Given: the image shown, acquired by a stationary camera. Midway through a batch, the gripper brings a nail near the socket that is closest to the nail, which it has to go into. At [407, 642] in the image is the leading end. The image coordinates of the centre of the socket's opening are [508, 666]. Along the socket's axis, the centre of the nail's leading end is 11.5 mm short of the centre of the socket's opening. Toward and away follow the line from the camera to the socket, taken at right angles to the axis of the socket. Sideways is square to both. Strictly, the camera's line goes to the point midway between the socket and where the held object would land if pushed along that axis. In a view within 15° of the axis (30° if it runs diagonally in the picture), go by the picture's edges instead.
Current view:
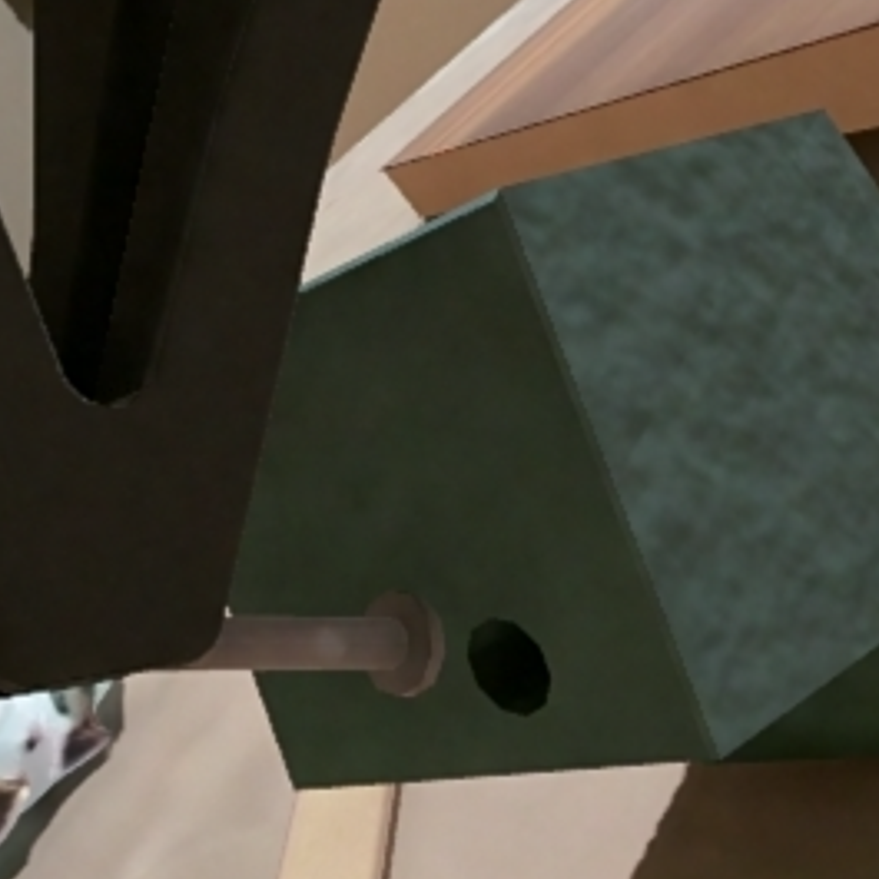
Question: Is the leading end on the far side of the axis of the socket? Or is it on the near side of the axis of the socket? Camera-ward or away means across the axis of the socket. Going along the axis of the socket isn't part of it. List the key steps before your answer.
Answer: Leading end at [407, 642], socket at [508, 666]
Gap along the axis ≈ 11.5 mm
Pushed straight in, it lands at [511, 589]
Its miss has a component of 41.0 px to the near side
Scale that way ≈ 9.83 px/mm
Offset = 41.0 / 9.83 = 4.2 mm
=> Near side
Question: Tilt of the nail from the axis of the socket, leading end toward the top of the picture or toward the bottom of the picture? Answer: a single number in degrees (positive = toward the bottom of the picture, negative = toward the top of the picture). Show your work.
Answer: Leading end at [407, 642]
10 mm back along its center line: [295, 643]
If it were straight, that would be at [304, 695]
The difference has a component of 50.5 px toward the top of the picture
At about 15.97 px/mm, that's 50.5 / 15.97 = 3.2 mm
Its tail end leans asin(3.2 / 10) = 19° that way, so its leading end points toward the bottom of the picture
=> 19
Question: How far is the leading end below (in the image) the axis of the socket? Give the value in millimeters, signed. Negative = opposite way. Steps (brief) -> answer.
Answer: Leading end at [407, 642], socket at [508, 666]
Gap along the axis ≈ 11.5 mm
Pushed straight in, it lands at [511, 589]
Its miss has a component of 66.5 px toward the top of the picture
Scale that way ≈ 14.12 px/mm
Offset = 66.5 / 14.12 = 4.7 mm
=> -4.7
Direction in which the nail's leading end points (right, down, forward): [0.81, 0.11, 0.58]
